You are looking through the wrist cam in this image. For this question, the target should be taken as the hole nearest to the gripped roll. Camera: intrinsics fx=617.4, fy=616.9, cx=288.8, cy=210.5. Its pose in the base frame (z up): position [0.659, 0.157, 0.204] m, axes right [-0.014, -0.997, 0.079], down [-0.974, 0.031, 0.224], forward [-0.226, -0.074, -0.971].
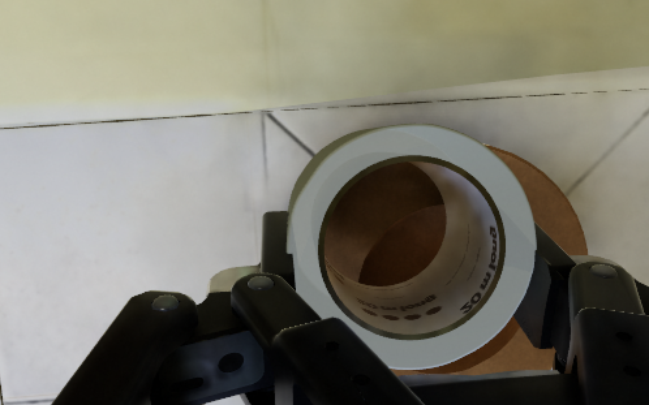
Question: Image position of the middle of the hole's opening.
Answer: (445, 291)
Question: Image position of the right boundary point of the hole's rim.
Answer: (532, 289)
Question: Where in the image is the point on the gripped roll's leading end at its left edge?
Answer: (286, 223)
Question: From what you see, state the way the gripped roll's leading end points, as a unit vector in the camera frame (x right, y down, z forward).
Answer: [0.00, -0.11, 0.99]
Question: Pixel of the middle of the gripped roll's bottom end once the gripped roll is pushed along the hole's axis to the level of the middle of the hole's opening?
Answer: (376, 218)
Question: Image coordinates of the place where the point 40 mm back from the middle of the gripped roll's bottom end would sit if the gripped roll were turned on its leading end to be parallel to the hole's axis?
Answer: (417, 262)
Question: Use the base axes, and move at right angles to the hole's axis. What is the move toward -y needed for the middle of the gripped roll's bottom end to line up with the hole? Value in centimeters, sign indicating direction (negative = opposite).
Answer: 2.3
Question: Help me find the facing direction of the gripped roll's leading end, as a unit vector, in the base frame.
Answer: [-0.12, -0.08, -0.99]
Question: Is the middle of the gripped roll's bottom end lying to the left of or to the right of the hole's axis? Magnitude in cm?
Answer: Left, 2.3 cm
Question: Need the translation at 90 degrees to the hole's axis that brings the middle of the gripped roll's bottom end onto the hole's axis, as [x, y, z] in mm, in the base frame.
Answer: [-25.3, -23.1, 0.0]
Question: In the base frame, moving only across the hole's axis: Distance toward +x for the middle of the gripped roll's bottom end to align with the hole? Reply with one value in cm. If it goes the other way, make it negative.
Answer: -2.5
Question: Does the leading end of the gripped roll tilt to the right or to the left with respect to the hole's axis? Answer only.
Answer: Right
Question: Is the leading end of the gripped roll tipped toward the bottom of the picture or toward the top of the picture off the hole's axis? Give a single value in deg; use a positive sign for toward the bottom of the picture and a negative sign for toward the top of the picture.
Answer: 7
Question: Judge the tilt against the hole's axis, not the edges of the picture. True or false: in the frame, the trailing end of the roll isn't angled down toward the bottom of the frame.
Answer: True
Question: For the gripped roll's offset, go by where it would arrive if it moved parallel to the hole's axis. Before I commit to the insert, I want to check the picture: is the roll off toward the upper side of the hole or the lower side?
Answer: It's off toward the upper side in the picture.
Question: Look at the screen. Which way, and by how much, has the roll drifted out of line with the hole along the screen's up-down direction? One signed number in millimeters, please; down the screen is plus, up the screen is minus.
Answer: -25 mm
